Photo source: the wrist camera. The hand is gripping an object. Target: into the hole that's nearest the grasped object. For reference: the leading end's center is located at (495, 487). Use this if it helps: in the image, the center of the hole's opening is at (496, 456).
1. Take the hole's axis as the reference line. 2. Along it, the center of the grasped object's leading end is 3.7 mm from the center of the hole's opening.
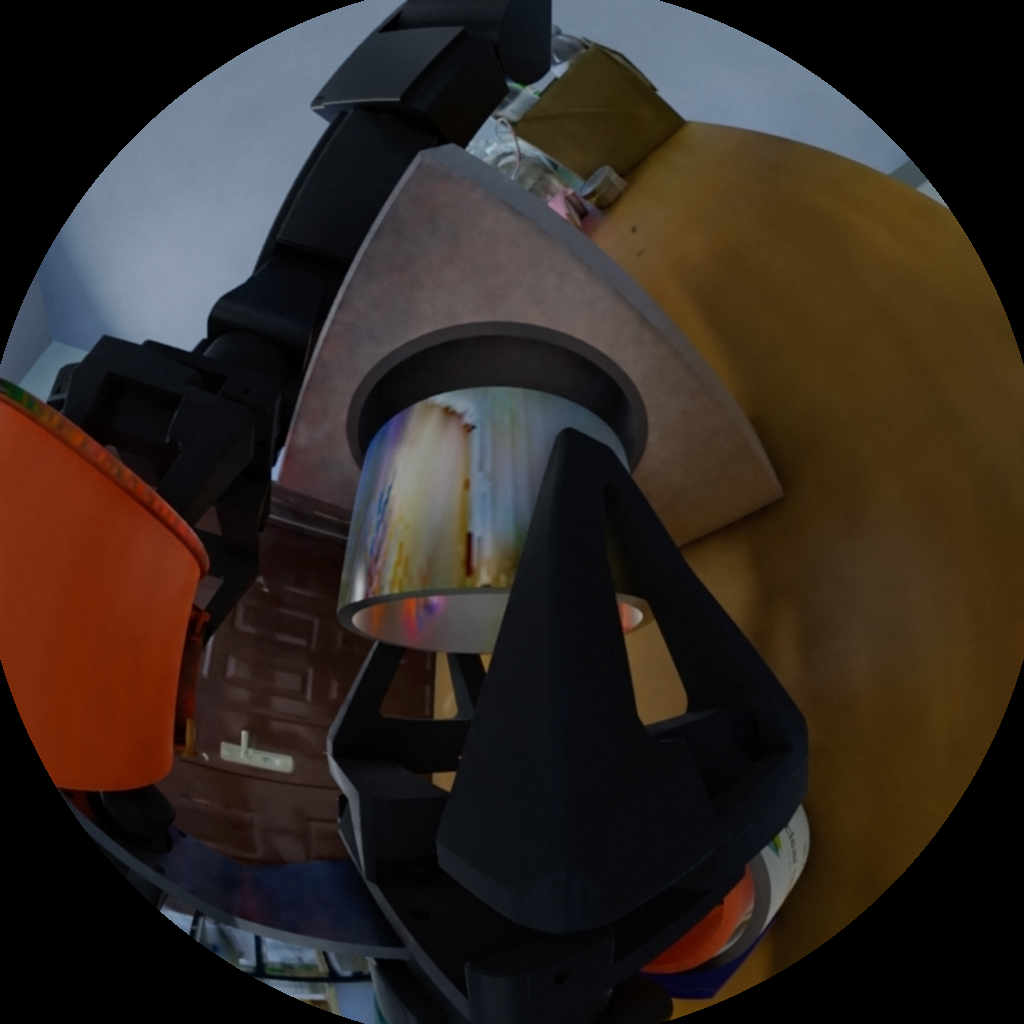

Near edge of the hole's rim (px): (499, 334)
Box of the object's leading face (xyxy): [364, 387, 625, 542]
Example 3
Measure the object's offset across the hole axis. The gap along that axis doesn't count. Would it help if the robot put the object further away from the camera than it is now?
No
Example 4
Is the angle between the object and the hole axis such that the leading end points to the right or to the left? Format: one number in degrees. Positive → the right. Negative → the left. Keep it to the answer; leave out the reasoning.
-1
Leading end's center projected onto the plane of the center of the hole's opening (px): (495, 477)
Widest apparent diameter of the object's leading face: 261 px
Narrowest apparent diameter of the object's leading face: 155 px
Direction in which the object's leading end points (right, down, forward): [-0.03, -0.87, 0.50]
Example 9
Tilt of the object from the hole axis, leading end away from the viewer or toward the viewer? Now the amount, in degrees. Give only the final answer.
1 degree toward
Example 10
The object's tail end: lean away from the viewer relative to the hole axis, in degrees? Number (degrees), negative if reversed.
1
